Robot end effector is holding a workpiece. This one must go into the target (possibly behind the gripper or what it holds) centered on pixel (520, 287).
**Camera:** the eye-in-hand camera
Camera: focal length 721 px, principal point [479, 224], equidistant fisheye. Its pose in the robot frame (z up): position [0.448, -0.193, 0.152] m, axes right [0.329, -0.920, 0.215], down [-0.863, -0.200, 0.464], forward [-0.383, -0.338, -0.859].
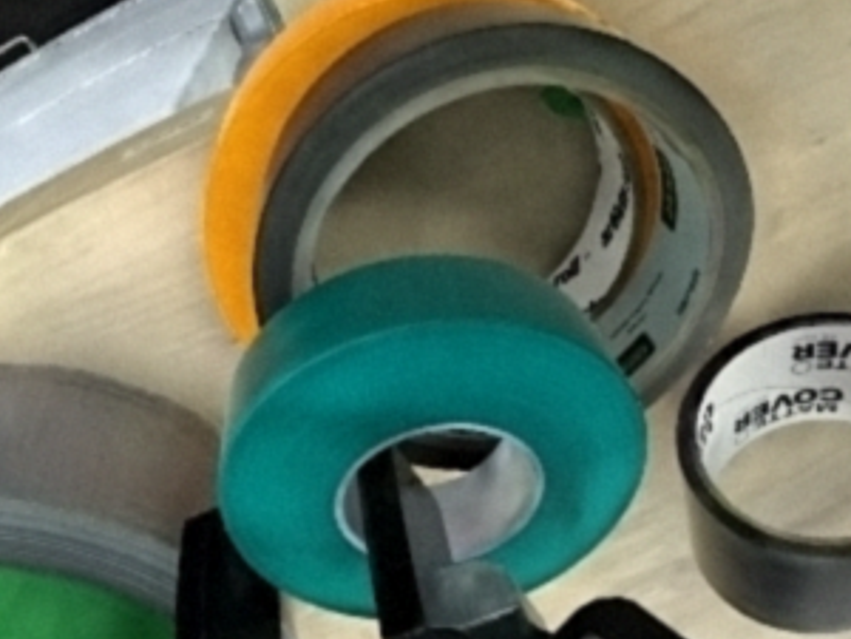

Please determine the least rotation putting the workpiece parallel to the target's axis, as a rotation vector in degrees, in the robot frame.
[1, -2, 0]

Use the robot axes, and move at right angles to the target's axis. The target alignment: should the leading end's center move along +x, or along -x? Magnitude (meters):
+x, 0.0287 m

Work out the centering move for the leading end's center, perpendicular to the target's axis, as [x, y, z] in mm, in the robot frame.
[28.7, -10.7, 0.0]

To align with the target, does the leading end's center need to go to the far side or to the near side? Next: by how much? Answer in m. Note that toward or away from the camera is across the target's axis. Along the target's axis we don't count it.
Near side, 0.0180 m

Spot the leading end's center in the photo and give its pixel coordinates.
[423, 425]

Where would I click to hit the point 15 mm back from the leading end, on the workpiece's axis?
[436, 482]

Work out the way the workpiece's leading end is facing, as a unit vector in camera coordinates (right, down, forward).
[-0.21, -0.43, 0.88]

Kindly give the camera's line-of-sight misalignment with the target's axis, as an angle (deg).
37°

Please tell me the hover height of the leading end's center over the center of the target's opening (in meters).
0.0070 m

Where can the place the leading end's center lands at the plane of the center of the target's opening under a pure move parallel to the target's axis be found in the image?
[417, 400]
